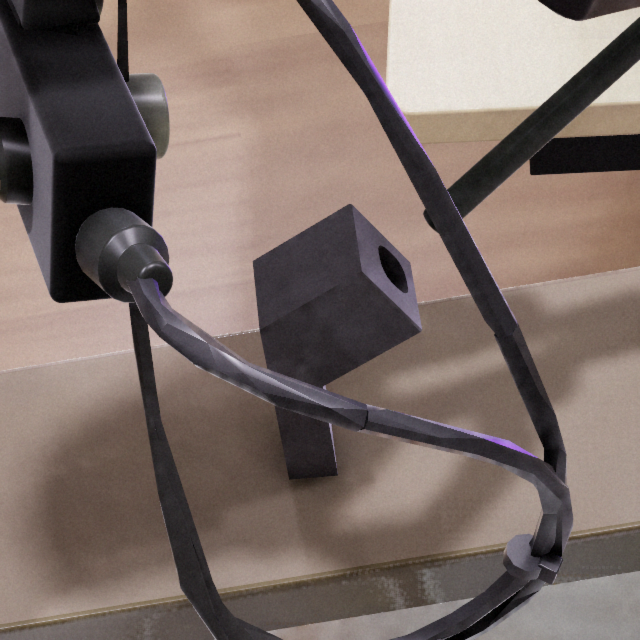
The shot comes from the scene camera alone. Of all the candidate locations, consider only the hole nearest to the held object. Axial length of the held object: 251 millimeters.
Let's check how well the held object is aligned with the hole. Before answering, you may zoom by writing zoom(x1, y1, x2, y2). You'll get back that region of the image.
zoom(320, 100, 540, 320)
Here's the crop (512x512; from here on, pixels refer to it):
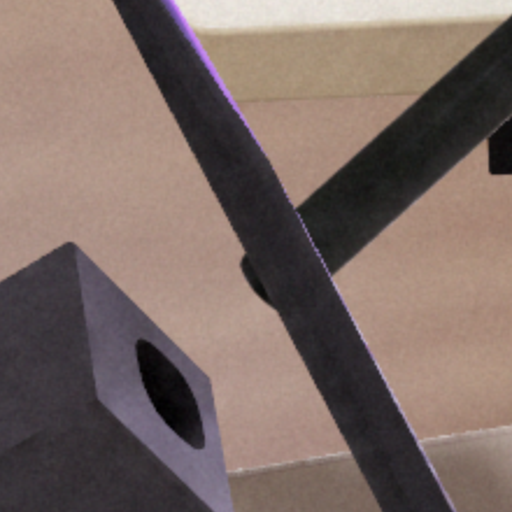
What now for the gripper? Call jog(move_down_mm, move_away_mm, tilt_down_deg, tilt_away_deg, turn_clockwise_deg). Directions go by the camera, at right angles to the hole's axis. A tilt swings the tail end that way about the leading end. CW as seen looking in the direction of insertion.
jog(5.0, -1.6, 12, -9, 0)
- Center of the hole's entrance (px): [170, 394]
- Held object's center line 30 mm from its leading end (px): [459, 112]
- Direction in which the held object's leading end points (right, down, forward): [-0.73, 0.65, 0.21]
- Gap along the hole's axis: 14.4 mm
